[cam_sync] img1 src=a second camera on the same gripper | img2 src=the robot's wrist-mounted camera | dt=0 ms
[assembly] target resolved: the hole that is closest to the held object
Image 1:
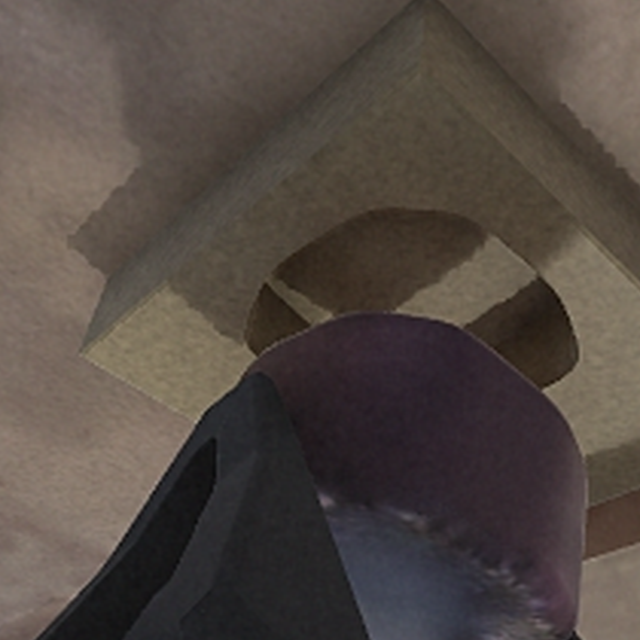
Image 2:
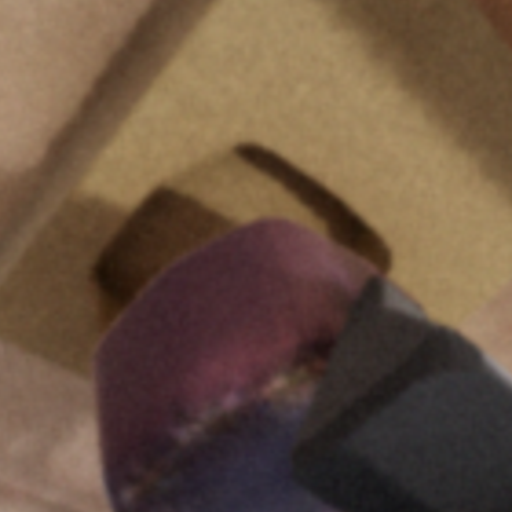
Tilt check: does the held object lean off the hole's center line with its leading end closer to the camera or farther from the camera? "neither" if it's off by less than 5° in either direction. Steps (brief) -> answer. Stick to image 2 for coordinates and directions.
Leading end at [262, 342]
20 mm back along its center line: [285, 412]
If it were straight, that would be at [281, 404]
The difference has a component of 9.3 px farther from the camera
At about 3.44 px/mm, that's 9.3 / 3.44 = 2.7 mm
Its back end leans asin(2.7 / 20) = 8° that way, so its leading end points closer to the camera
So: Closer
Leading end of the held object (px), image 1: [402, 431]
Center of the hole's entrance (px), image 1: [406, 346]
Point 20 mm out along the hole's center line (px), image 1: [401, 421]
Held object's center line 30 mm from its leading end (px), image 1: [370, 571]
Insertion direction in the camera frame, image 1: [0.09, -0.76, 0.64]
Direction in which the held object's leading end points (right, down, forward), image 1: [0.22, -0.77, 0.60]
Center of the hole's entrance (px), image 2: [246, 285]
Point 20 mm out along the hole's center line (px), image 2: [262, 335]
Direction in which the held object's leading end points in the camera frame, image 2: [-0.26, -0.73, 0.63]
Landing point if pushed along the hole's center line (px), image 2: [244, 284]
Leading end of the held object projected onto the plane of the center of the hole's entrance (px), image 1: [408, 344]
